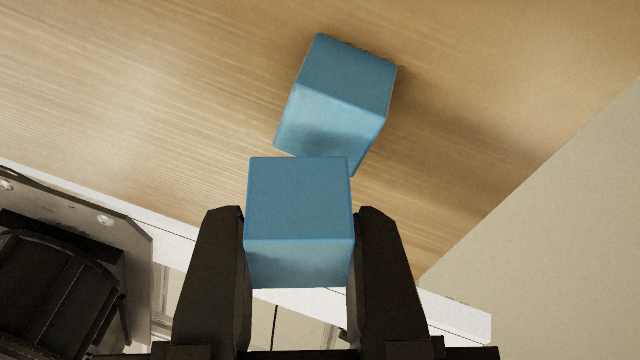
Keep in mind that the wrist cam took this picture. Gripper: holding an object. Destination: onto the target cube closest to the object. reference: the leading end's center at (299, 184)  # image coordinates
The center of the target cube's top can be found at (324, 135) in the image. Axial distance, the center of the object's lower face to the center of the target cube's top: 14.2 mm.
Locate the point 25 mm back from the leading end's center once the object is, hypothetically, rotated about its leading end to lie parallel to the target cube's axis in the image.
(276, 251)
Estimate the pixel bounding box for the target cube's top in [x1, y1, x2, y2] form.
[270, 82, 387, 179]
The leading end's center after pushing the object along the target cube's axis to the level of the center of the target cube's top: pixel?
(309, 152)
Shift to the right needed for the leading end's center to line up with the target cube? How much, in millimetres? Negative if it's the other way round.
+3
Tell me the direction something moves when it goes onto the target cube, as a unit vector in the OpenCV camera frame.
[0.22, -0.74, 0.63]
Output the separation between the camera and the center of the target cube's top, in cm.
14.8 cm
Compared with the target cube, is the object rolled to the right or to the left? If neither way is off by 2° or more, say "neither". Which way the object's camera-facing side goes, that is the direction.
left
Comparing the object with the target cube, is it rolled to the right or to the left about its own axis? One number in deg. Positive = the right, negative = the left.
-15
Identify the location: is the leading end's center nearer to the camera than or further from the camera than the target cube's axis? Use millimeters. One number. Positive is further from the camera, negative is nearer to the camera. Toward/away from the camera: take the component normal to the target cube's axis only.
+10
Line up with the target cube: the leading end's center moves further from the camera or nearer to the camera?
nearer
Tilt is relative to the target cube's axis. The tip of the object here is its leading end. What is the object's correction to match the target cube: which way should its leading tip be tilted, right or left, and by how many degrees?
Right, 15 degrees
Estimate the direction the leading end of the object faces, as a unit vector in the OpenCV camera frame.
[-0.03, -0.79, 0.62]
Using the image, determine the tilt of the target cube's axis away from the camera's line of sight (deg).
45°
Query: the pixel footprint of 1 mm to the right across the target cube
3.2
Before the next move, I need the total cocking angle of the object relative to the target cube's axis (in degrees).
15°
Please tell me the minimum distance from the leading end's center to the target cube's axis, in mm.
10 mm
